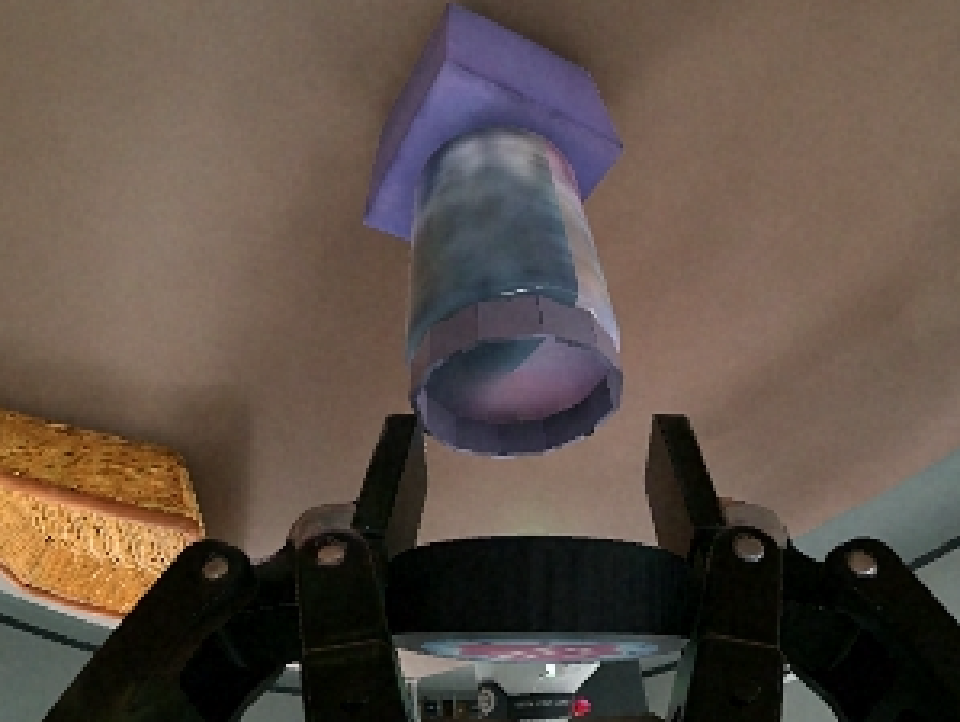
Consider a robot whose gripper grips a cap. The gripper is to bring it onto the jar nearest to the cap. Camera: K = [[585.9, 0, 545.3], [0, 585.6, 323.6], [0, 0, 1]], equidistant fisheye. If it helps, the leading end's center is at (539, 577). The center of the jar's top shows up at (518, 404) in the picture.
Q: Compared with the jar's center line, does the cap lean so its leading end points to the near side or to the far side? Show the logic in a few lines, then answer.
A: If it were straight, the cap would be seen about 72° from end-on
It's seen about 77° from end-on
Its back end leans 77 - 72 = 5° to the far side, so its leading end points to the near side
Answer: near side
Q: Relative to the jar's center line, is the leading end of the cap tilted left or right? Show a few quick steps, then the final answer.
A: Leading end at (539, 577)
10 mm back along its center line: (539, 633)
If it were straight, that would be at (546, 631)
The difference has a component of 7.6 px left
At about 6.0 px/mm, that's 7.6 / 6.0 = 1.3 mm
Its back end leans asin(1.3 / 10) = 7° that way, so its leading end points right
Answer: right
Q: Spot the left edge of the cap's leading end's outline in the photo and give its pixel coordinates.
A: (393, 571)
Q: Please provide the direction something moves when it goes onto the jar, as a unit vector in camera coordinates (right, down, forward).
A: [-0.12, -0.73, 0.67]
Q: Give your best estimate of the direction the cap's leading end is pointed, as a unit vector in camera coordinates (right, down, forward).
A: [0.00, -0.79, 0.61]
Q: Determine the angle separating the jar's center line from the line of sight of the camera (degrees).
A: 55°
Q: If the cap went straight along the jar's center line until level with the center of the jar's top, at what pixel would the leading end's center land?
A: (517, 397)
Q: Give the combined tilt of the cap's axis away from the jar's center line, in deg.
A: 8°
